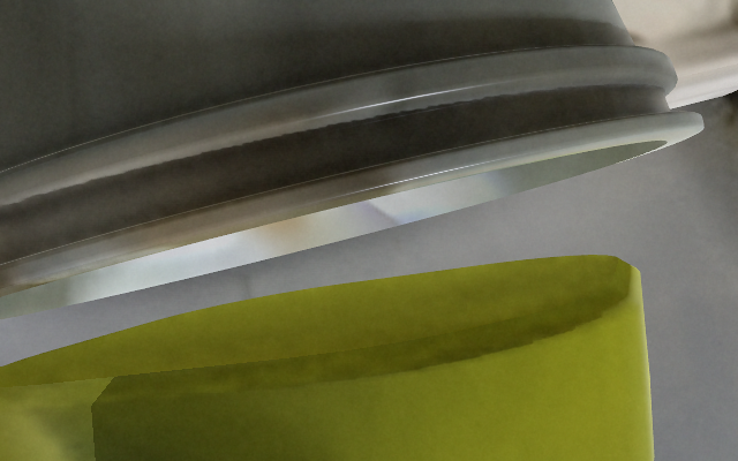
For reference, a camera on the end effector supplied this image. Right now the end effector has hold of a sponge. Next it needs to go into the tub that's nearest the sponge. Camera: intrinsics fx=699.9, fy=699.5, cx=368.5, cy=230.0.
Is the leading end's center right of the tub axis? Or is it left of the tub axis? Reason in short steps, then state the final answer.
Leading end at (320, 306), tub at (307, 235)
Gap along the axis ≈ 11.3 mm
Pushed straight in, it lands at (300, 230)
Its miss has a component of 5.5 px left
Scale that way ≈ 6.29 px/mm
Offset = 5.5 / 6.29 = 0.9 mm
=> Left

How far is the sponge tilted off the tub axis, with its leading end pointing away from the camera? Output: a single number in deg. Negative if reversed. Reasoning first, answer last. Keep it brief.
If it were straight, the sponge would be seen about 93° from end-on
It's seen about 96° from end-on
Its back end leans 96 - 93 = 3° away from the camera, so its leading end points toward the camera
=> -3
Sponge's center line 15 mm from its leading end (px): (337, 409)
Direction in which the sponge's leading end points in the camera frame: [-0.17, -0.99, 0.00]
